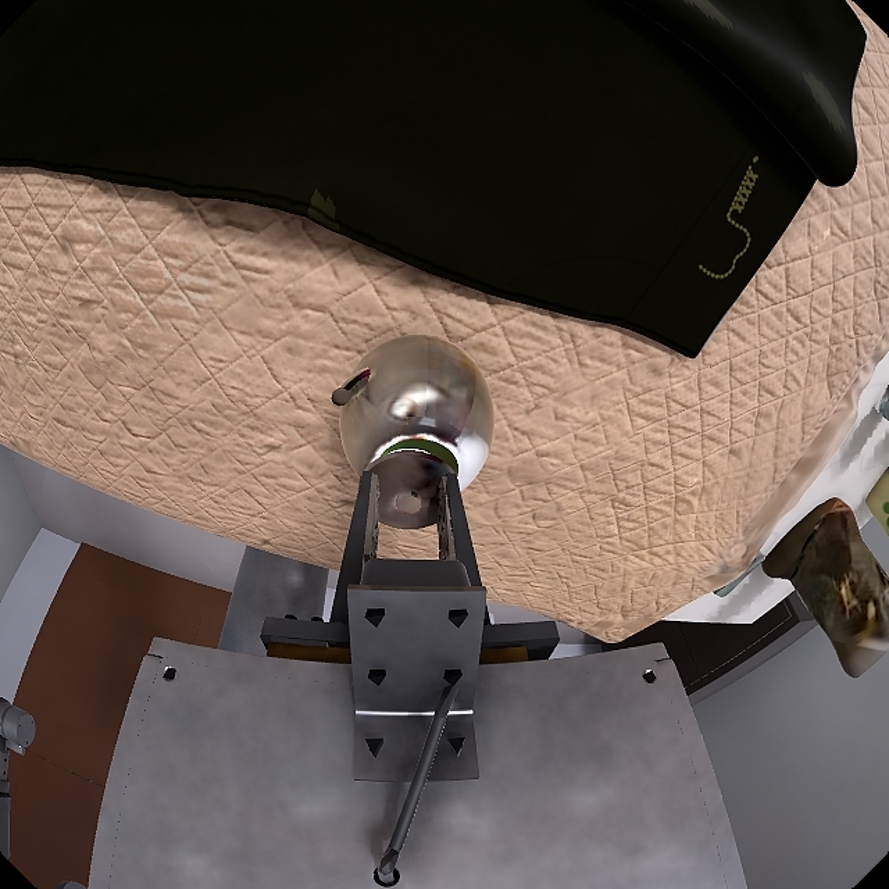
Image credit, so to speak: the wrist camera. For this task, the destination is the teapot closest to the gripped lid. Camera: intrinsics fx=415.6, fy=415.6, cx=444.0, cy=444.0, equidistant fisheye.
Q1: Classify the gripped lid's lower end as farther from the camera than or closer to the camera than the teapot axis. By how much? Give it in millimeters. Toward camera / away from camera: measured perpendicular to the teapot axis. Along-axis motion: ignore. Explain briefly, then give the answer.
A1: Leading end at (409, 479), teapot at (417, 471)
Gap along the axis ≈ 5.7 mm
Pushed straight in, it lands at (409, 471)
Its miss has a component of 0.2 px closer to the camera
Scale that way ≈ 1.55 px/mm
Offset = 0.2 / 1.55 = 0.1 mm
Answer: Closer, 0.1 mm
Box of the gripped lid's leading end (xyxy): [371, 448, 446, 506]
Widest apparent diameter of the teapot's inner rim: 83 px
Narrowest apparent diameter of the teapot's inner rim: 61 px
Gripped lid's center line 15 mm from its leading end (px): (408, 501)
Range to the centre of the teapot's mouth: 19.9 cm
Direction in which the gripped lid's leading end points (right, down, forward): [-0.06, -0.57, 0.82]
